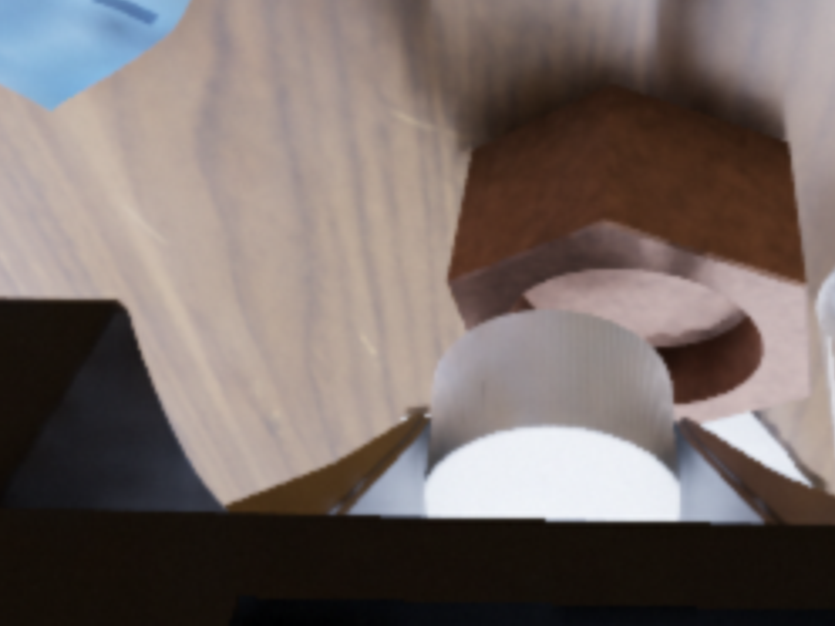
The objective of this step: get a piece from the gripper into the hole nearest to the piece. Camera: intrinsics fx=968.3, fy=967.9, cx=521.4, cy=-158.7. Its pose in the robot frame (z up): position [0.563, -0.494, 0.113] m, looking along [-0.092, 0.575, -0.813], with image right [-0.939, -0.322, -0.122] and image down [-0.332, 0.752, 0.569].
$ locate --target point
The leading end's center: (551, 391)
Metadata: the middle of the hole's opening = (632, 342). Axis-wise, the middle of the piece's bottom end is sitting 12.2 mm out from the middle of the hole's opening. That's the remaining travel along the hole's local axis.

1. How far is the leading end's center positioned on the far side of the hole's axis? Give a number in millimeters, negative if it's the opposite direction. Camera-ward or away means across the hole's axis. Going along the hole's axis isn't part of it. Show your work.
Leading end at (551, 391), hole at (632, 342)
Gap along the axis ≈ 12.2 mm
Pushed straight in, it lands at (558, 316)
Its miss has a component of 18.0 px nearer to the camera
Scale that way ≈ 3.2 px/mm
Offset = 18.0 / 3.2 = 5.6 mm
Answer: -5.6

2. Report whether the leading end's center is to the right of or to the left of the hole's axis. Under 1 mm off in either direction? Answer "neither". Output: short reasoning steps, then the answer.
Leading end at (551, 391), hole at (632, 342)
Gap along the axis ≈ 12.2 mm
Pushed straight in, it lands at (558, 316)
Its miss has a component of 75.4 px to the left
Scale that way ≈ 6.05 px/mm
Offset = 75.4 / 6.05 = 12.5 mm
Answer: Left

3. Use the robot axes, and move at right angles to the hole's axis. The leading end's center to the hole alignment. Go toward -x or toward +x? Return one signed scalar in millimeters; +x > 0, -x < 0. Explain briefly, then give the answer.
Move to the right ≈ 12.5 mm, along [-0.94, -0.34, 0.00]
Move further from the camera ≈ 5.6 mm, along [-0.34, 0.94, 0.00]
x: 12.5 × -0.94 + 5.6 × -0.34 = -13.7 mm
Answer: -13.7

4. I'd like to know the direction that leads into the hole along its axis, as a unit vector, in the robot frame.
[0.00, 0.00, -1.00]

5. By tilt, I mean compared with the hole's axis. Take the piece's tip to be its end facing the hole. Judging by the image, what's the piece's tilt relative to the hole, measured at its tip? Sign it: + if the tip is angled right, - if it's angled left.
-6°

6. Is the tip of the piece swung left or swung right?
It's swung left.

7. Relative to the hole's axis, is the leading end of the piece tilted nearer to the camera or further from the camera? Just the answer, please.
Further

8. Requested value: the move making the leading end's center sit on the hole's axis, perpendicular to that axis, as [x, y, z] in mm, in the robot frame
[-13.6, 1.1, 0.0]
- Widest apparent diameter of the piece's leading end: 239 px
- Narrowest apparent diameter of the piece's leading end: 158 px
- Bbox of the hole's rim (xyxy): [506, 269, 763, 406]
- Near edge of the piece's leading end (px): (552, 308)
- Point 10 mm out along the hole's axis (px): (630, 404)
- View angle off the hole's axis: 62 degrees
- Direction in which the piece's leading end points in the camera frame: [0.03, -0.43, 0.90]
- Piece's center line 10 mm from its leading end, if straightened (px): (545, 462)
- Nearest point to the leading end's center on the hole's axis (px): (630, 419)
